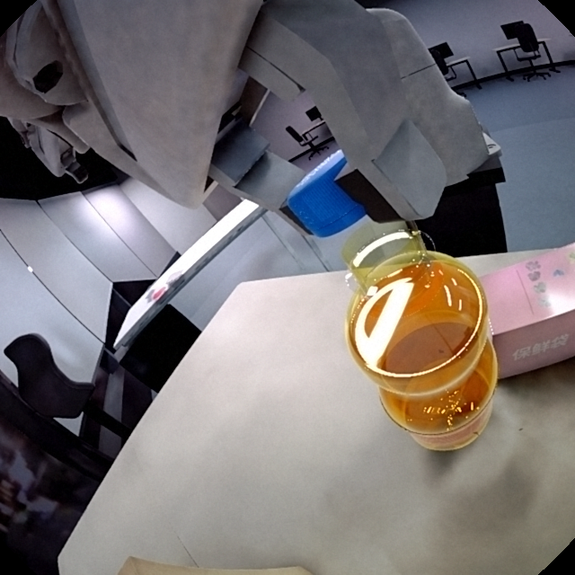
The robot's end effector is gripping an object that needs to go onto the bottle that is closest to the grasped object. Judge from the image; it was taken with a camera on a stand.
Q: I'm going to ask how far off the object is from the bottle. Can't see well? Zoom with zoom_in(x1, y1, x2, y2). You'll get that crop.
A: zoom_in(260, 110, 480, 330)
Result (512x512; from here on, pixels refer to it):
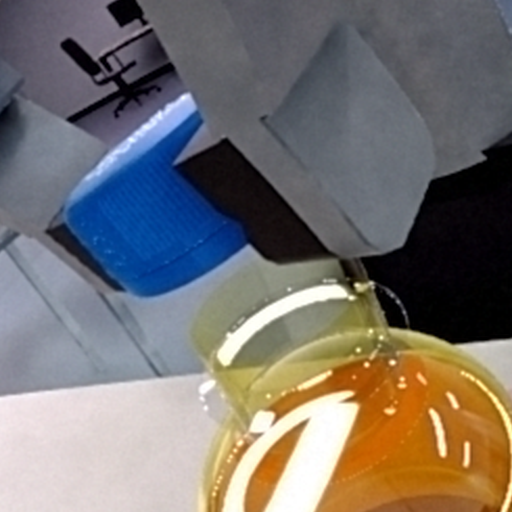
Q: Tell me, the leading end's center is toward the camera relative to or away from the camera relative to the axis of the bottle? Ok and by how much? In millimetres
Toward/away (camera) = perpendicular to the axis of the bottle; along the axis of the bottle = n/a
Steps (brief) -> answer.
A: Leading end at (215, 226), bottle at (291, 331)
Gap along the axis ≈ 17.6 mm
Pushed straight on, it lands at (274, 330)
Its miss has a component of 8.6 px away from the camera
Scale that way ≈ 3.88 px/mm
Offset = 8.6 / 3.88 = 2.2 mm
Final answer: Away, 2.2 mm
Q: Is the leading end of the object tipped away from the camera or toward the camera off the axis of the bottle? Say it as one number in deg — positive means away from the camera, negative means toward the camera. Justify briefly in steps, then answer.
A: If it were straight, the object would be seen about 69° from end-on
It's seen about 74° from end-on
Its rear end leans 74 - 69 = 5° away from the camera, so its leading end points toward the camera
Final answer: -5
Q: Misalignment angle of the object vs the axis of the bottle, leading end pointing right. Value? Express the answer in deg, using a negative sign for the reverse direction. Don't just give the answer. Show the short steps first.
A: Leading end at (215, 226)
10 mm back along its center line: (165, 165)
If it were straight, that would be at (175, 160)
The difference has a component of 10.9 px left
At about 8.1 px/mm, that's 10.9 / 8.1 = 1.3 mm
Its rear end leans asin(1.3 / 10) = 7° that way, so its leading end points right
Final answer: 7
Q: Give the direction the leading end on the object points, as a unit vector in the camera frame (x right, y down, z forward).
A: [0.67, 0.66, 0.34]
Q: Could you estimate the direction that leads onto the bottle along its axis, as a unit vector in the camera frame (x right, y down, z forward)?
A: [0.57, 0.68, 0.45]
